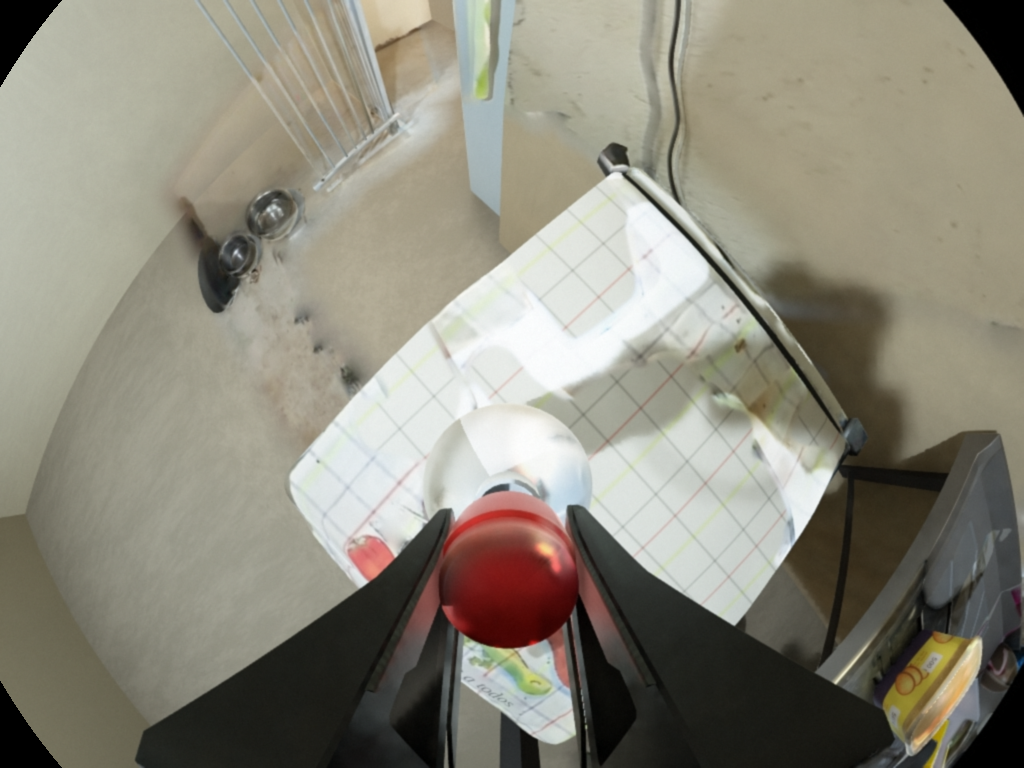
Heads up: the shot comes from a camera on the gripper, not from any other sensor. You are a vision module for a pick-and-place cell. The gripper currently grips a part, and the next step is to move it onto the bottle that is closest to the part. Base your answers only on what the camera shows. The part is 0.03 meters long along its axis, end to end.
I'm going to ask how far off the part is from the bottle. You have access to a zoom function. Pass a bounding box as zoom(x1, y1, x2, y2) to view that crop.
zoom(440, 430, 630, 620)
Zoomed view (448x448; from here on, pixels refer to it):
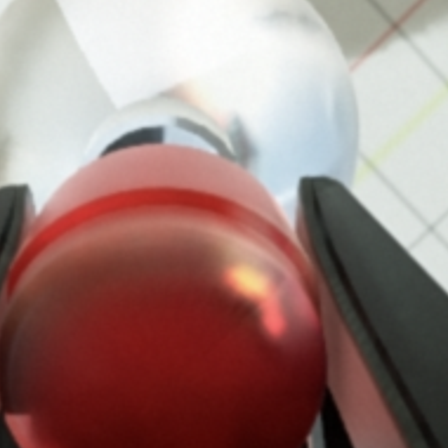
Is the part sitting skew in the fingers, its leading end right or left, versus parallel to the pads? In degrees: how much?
0°
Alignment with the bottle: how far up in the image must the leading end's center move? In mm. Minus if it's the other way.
1.6
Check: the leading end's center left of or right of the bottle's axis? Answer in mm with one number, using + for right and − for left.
0.3
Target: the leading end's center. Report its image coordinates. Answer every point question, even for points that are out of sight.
[162, 271]
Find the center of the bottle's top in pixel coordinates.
[159, 197]
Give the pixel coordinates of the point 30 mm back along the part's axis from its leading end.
[162, 390]
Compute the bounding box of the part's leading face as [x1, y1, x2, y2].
[28, 142, 296, 390]
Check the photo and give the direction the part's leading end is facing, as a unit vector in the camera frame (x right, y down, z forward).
[-0.01, 0.08, 1.00]
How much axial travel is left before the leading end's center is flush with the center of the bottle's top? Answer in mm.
Hard to tell from nearly end-on: about 18 to 32 mm. A side view would settle it.
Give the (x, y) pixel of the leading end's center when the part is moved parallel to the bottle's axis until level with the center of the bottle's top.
[161, 209]
